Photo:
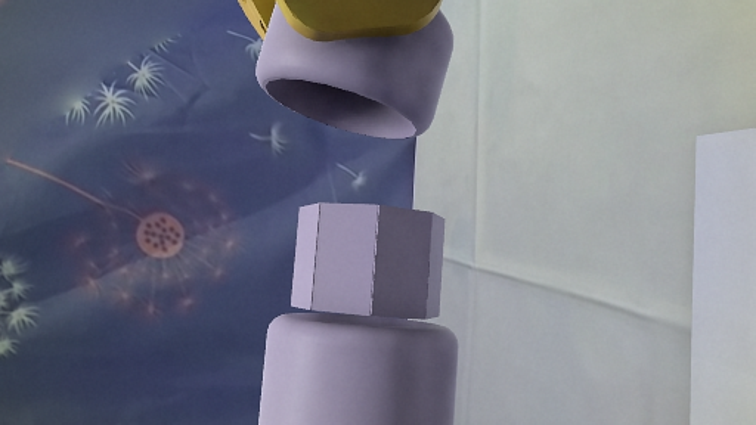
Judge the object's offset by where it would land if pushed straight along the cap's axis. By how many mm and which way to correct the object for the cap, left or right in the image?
6.9 mm left
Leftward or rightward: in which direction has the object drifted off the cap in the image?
Rightward
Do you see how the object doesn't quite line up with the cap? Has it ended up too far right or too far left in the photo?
It's ended up too far right.
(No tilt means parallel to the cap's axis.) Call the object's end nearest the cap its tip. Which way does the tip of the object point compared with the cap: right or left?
Left
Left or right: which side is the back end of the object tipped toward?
Right
